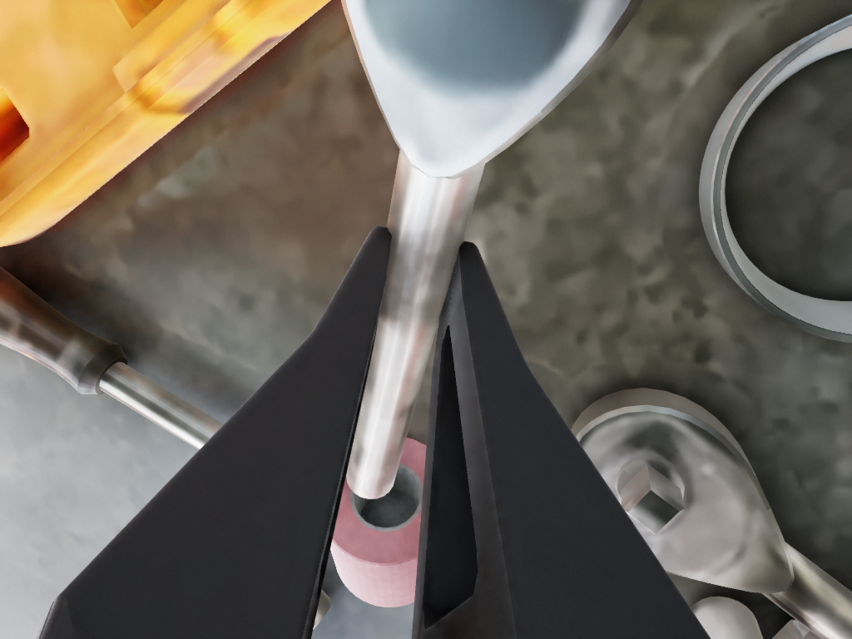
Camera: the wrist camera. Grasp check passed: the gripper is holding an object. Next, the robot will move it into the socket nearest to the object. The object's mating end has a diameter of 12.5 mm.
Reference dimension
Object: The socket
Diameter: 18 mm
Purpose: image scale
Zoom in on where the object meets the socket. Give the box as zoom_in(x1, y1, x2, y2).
zoom_in(290, 400, 470, 580)
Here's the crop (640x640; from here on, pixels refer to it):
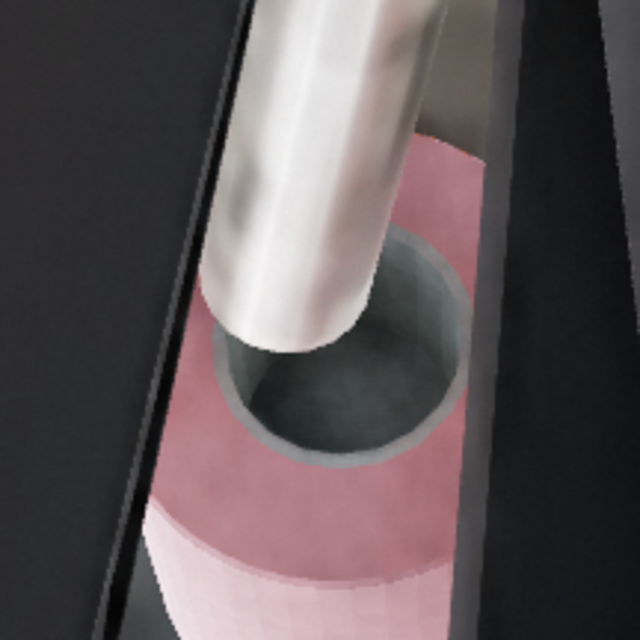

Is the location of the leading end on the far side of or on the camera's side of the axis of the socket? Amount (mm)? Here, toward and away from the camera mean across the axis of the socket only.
far side, 1.0 mm

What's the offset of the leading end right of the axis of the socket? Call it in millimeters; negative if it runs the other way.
-4.1

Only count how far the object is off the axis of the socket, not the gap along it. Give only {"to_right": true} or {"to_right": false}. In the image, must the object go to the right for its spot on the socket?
{"to_right": true}

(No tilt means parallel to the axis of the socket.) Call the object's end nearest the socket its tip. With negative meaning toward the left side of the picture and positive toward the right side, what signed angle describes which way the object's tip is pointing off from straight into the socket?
-11°

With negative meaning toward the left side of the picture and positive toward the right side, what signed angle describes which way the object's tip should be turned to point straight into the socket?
+11°

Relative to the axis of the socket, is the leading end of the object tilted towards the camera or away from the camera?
towards

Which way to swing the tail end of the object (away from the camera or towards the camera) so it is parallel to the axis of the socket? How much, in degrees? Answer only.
towards, 5°

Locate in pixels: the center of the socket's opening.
(344, 337)

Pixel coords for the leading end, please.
(282, 285)

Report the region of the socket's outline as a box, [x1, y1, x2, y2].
[226, 229, 461, 452]

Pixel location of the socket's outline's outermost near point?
(358, 453)

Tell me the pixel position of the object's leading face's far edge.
(273, 212)

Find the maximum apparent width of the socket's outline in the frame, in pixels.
238 px

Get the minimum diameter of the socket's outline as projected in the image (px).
222 px

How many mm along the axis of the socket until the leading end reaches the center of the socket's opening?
8.5 mm

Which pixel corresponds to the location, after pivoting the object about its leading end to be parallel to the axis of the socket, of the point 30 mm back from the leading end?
(254, 81)

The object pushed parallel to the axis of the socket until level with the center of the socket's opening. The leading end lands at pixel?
(289, 333)
